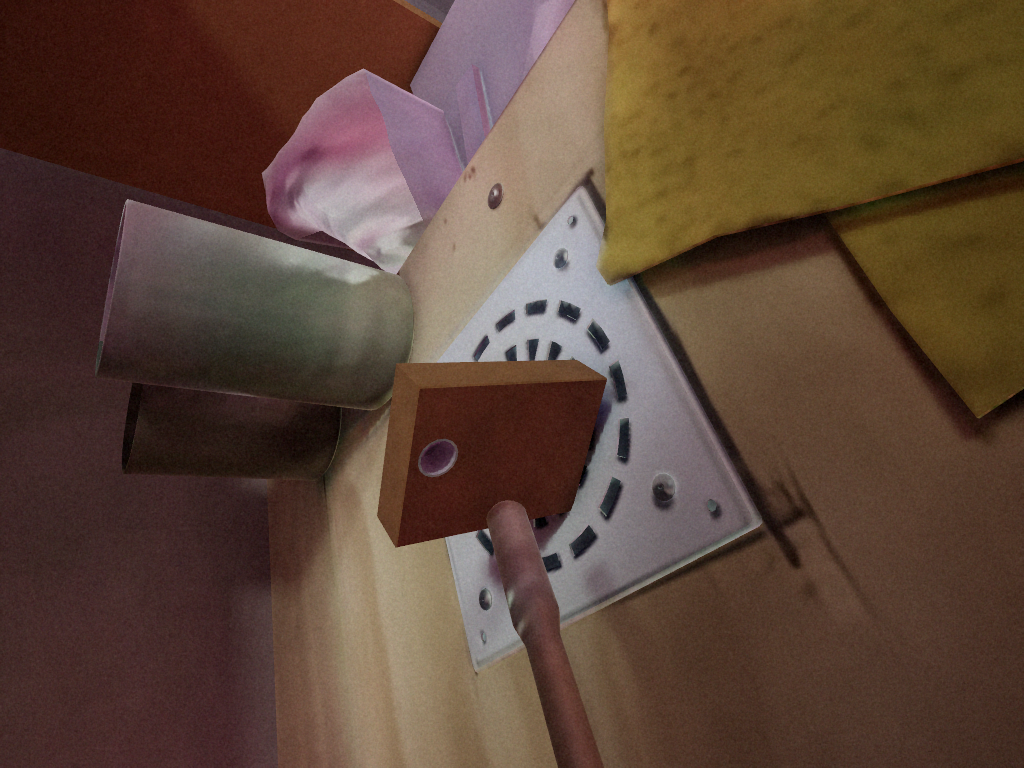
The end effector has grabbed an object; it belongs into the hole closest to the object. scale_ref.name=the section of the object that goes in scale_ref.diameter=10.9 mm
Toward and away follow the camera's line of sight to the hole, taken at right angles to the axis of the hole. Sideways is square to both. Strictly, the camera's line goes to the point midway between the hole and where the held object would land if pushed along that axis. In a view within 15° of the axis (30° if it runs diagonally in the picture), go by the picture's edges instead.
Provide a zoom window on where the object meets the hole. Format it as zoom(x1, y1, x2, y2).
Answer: zoom(350, 370, 640, 660)
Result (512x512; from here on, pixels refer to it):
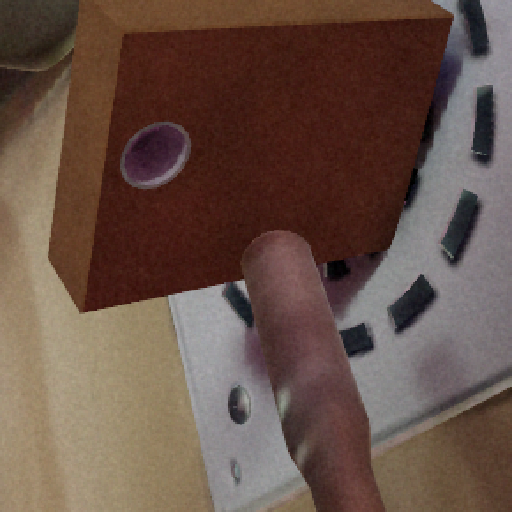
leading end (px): (274, 254)
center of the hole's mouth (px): (156, 155)
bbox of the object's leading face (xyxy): [240, 226, 308, 280]
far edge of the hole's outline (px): (173, 174)
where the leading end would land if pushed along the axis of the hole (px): (191, 161)
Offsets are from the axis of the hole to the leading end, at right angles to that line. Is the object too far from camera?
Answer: Yes
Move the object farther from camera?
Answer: No
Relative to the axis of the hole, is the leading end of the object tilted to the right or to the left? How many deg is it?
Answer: right, 18°
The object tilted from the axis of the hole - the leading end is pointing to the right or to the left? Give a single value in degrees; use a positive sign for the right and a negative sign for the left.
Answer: +18
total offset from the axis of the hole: 7.6 mm
